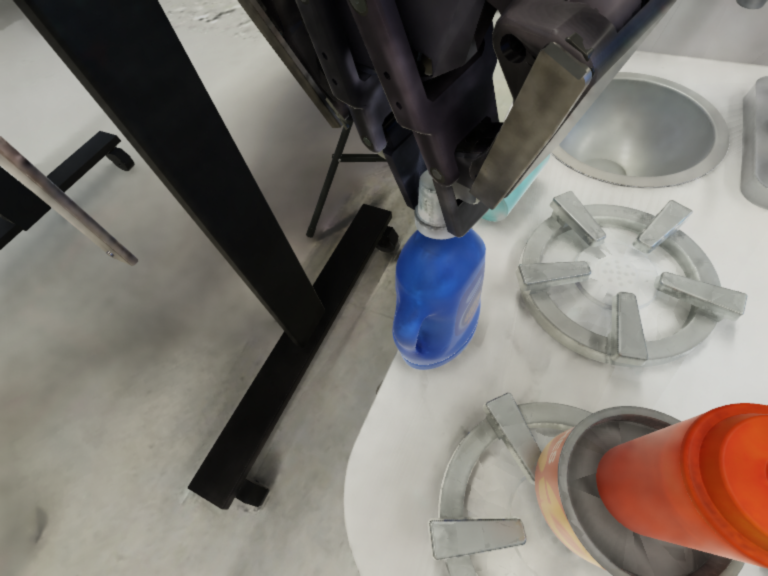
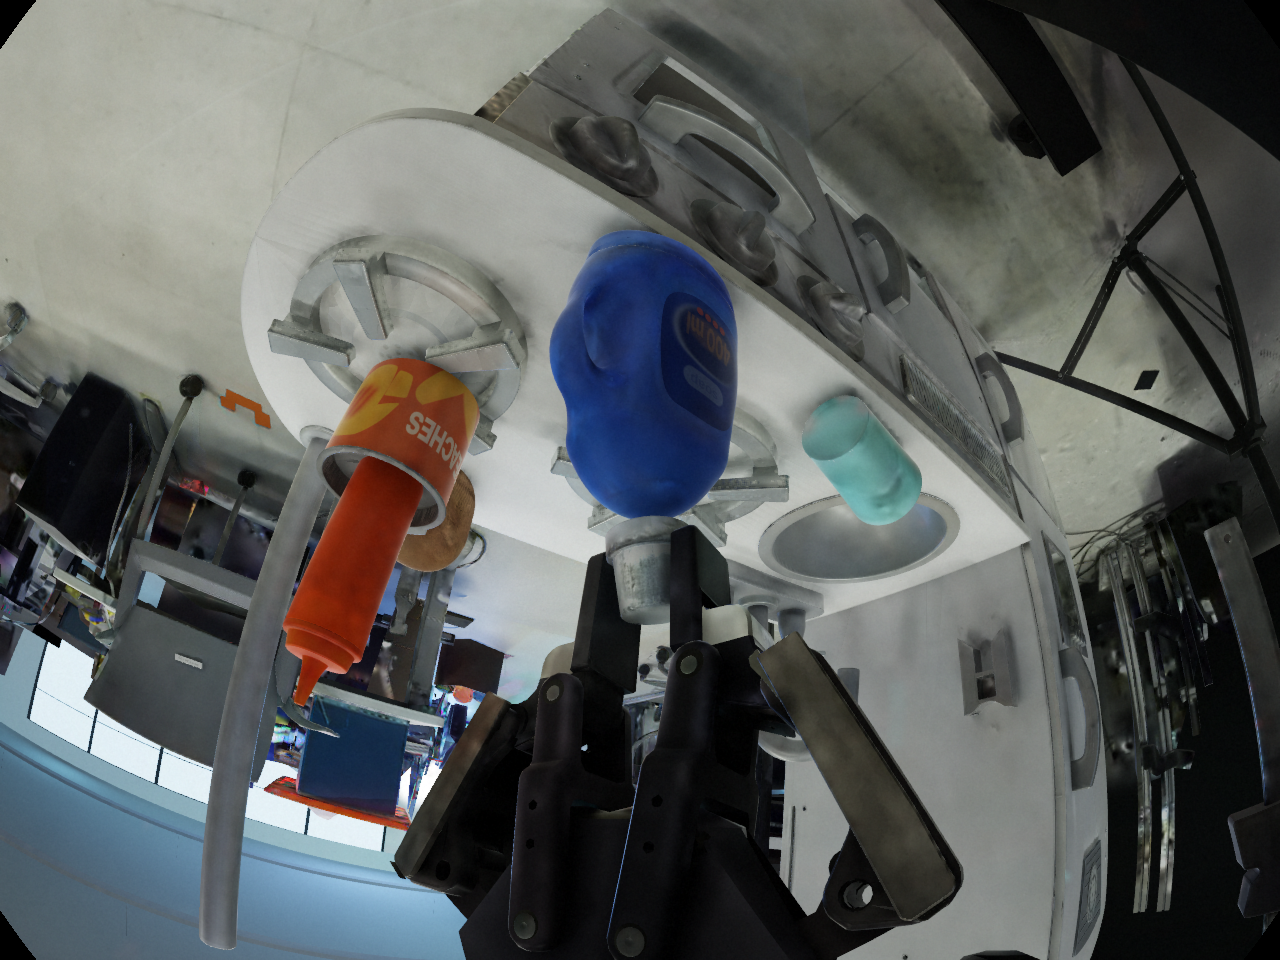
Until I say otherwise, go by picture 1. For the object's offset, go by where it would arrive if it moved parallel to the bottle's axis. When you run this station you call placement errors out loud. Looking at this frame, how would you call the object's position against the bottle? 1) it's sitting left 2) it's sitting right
2
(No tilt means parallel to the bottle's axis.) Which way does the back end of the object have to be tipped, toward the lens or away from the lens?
Toward the lens
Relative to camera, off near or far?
Far
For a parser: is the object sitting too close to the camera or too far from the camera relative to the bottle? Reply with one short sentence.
It is too far from the camera.
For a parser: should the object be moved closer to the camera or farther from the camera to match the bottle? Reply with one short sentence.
It should be moved closer to the camera.
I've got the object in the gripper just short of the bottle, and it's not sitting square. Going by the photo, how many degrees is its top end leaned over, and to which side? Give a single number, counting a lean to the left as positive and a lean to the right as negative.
2°
